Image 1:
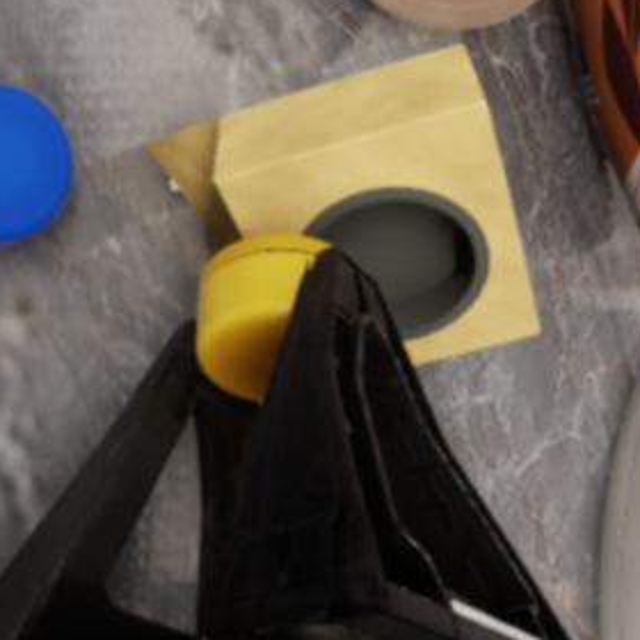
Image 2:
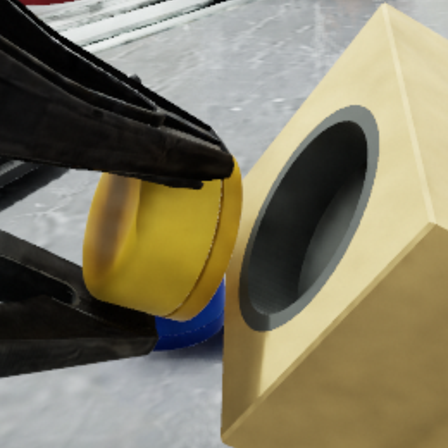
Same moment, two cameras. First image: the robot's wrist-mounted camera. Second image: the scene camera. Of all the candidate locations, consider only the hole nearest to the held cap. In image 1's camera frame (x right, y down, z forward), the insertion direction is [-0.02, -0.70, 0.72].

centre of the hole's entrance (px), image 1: (390, 270)
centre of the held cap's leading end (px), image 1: (281, 288)
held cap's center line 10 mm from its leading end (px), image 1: (280, 332)
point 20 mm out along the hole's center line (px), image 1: (400, 341)
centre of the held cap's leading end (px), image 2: (201, 234)
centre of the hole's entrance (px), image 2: (303, 215)
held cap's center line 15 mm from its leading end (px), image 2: (120, 212)
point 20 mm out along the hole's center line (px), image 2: (194, 160)
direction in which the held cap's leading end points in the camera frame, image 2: [0.88, 0.27, 0.38]
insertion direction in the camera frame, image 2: [0.85, 0.43, 0.30]
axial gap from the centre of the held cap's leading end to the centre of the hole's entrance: 8 mm
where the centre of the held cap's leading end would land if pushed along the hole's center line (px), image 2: (240, 253)
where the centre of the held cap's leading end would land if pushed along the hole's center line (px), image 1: (282, 261)

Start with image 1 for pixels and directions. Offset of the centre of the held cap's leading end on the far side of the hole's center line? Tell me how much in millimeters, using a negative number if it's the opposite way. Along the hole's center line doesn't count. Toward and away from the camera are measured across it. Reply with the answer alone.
-4

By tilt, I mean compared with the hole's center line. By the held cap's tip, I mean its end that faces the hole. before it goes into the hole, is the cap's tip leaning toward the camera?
yes

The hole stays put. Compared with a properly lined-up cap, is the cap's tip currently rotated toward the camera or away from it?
The tip is rotated 10.2° toward the camera.

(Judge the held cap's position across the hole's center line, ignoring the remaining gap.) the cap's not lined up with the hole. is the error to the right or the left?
to the left

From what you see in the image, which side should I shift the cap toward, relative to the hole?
The right
